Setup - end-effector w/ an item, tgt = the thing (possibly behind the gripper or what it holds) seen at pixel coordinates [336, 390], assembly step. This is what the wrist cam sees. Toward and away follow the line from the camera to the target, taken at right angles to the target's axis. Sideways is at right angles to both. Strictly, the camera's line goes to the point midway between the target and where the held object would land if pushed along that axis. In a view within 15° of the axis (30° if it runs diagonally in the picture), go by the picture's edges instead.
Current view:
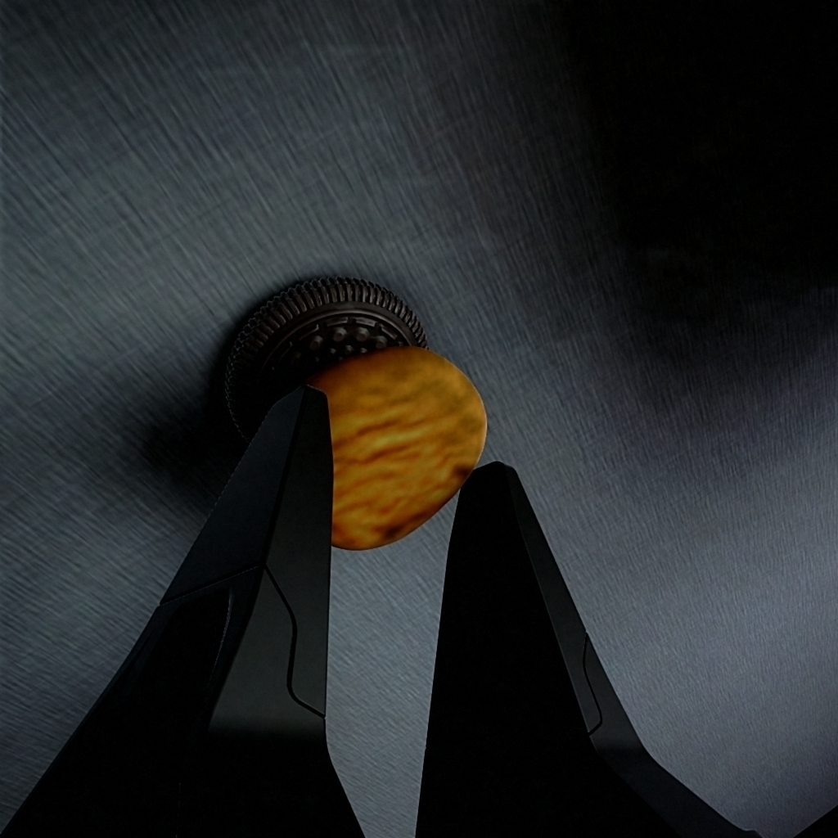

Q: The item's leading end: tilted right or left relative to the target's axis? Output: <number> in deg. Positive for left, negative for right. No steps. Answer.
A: 1.0

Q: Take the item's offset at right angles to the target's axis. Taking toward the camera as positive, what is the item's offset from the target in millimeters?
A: -2.7 mm

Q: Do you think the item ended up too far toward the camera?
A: No
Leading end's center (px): (372, 444)
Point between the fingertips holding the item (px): (392, 434)
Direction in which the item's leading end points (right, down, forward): [-0.42, -0.52, 0.75]
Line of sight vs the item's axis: 41.1 deg
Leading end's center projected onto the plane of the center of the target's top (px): (343, 398)
